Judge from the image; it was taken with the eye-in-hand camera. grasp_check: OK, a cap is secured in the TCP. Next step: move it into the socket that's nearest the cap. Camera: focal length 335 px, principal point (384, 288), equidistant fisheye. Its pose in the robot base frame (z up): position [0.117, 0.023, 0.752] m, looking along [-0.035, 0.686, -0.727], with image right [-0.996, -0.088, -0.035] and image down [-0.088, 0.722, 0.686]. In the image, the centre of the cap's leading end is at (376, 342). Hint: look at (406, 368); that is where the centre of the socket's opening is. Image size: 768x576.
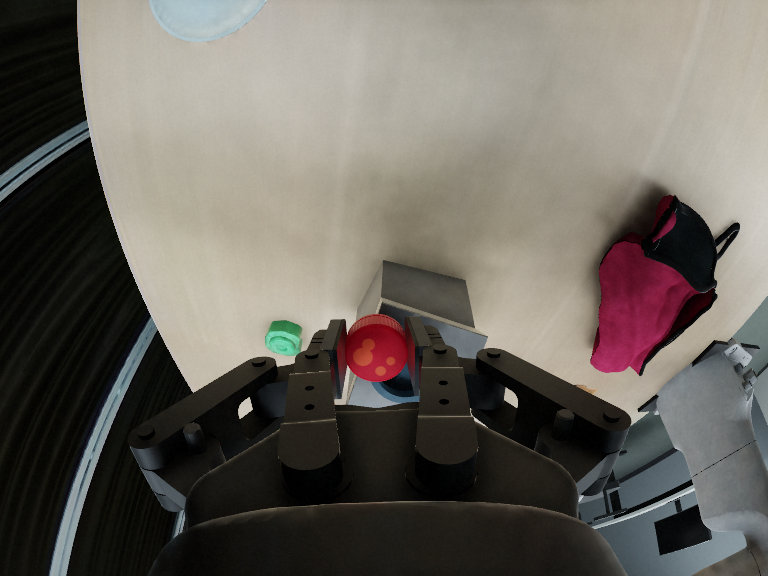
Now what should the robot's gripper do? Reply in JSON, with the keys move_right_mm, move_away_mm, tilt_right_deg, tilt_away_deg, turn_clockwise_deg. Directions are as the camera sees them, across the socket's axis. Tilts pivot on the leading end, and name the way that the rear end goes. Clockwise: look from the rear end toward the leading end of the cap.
{"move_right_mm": 12.5, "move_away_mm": 18.0, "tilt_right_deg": 1, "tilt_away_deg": -9, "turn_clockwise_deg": 0}
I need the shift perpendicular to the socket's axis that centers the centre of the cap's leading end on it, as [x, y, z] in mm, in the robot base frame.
[-17.0, 10.5, 8.8]
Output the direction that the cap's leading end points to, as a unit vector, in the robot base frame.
[0.02, 0.52, -0.85]
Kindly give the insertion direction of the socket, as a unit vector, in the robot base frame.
[0.00, 0.64, -0.77]
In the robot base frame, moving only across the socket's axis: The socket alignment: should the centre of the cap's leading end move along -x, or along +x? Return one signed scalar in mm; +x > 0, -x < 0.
-17.0
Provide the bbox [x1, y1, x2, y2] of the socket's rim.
[375, 337, 437, 397]
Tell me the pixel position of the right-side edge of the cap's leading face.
(405, 336)
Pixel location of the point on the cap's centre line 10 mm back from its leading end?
(376, 350)
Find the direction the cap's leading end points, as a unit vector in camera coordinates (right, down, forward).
[-0.04, -0.21, 0.98]
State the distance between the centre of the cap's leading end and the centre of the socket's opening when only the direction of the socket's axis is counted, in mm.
4.9
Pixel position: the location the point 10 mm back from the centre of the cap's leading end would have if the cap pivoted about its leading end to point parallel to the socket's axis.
(376, 347)
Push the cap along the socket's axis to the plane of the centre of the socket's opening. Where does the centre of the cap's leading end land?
(376, 340)
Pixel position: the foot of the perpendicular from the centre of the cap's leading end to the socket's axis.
(407, 371)
